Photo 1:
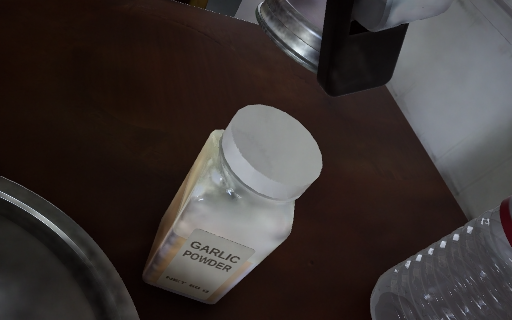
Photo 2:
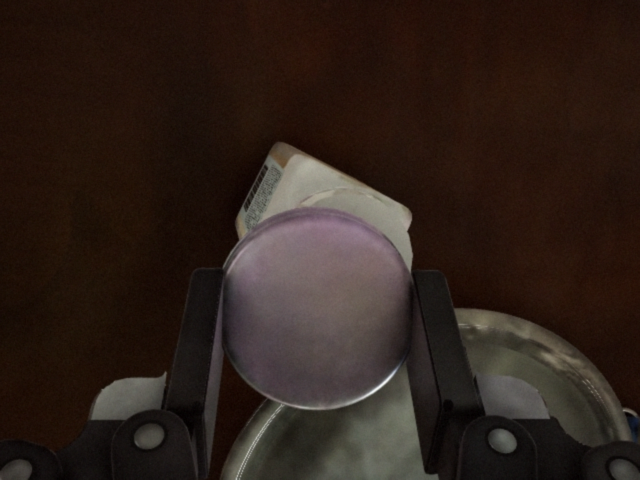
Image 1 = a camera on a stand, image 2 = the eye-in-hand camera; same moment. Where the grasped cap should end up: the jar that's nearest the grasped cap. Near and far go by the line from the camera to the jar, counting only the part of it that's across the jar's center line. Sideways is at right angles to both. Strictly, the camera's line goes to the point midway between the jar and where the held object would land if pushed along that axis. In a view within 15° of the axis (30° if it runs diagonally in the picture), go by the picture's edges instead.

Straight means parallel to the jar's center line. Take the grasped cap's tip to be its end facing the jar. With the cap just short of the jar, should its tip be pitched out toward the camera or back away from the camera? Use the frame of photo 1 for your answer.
Back away from the camera
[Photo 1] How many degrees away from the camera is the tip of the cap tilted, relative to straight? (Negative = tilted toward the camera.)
-7°
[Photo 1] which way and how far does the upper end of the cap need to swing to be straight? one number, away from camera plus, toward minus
-7°
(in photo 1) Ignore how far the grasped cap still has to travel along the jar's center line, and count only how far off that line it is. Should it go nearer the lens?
Yes
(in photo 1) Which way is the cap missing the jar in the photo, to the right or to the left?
It's missing it to the left.
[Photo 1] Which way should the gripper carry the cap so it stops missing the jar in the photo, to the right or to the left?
It should carry it to the right.
